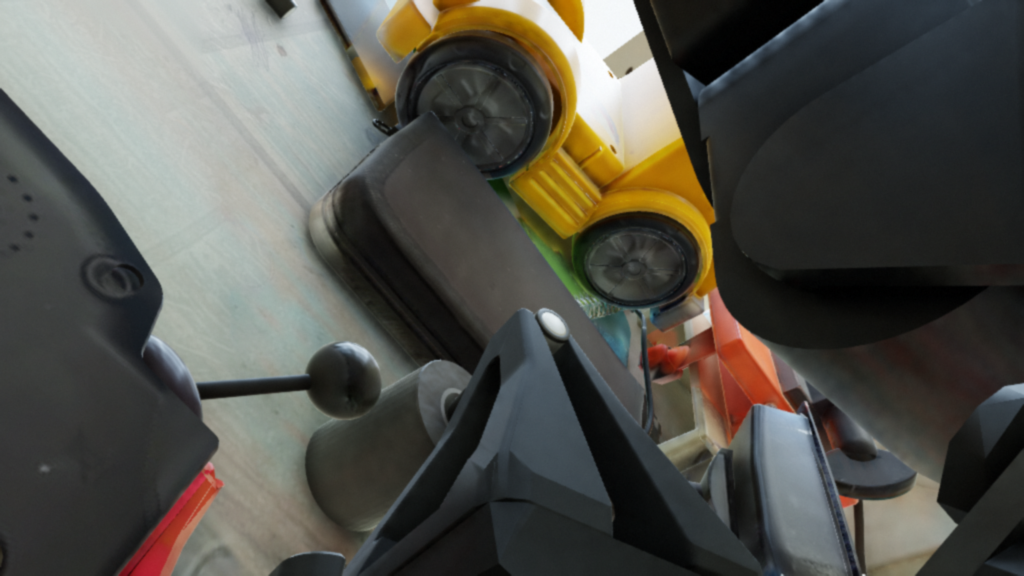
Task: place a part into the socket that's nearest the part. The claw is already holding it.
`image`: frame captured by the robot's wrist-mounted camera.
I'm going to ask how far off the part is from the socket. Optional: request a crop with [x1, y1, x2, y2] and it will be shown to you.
[380, 360, 510, 490]
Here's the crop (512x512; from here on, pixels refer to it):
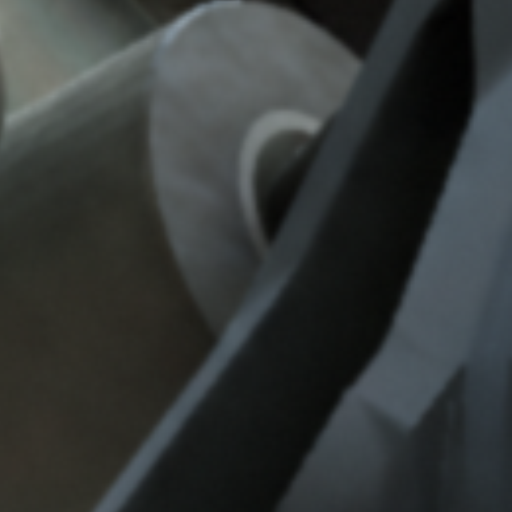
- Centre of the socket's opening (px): (321, 221)
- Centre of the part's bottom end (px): (313, 239)
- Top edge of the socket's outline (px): (277, 131)
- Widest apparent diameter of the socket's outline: 202 px
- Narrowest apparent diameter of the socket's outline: 112 px
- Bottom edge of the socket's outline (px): (367, 313)
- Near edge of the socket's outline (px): (269, 248)
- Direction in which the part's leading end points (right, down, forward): [-0.57, 0.64, 0.51]
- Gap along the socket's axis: 1.1 mm
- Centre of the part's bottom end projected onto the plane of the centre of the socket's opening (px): (301, 245)
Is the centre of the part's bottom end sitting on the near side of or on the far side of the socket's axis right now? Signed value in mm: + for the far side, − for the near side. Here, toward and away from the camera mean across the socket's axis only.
-3.6
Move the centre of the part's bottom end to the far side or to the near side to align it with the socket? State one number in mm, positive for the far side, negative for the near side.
3.6
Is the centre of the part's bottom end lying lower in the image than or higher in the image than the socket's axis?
Lower
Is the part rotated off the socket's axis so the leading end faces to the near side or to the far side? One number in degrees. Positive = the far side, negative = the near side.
9
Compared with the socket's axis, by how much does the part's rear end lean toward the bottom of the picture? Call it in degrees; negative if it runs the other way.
-14
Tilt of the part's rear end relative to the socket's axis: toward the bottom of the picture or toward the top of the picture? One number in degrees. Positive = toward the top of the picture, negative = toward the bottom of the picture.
14
